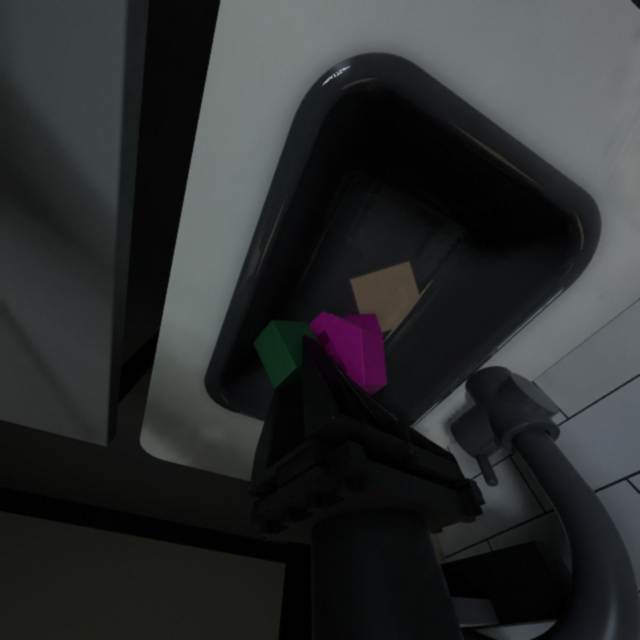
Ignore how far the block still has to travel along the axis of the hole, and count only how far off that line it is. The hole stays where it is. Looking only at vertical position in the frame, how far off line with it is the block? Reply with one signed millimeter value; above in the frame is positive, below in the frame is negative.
+5 mm
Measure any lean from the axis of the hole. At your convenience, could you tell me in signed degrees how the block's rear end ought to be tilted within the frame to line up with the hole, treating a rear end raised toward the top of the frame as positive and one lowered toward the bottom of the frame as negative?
+7.4°
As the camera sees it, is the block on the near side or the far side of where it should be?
the far side
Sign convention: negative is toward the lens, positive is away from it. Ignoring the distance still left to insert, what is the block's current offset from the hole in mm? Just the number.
11
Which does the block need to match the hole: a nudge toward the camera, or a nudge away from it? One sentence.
It needs a nudge toward the camera.
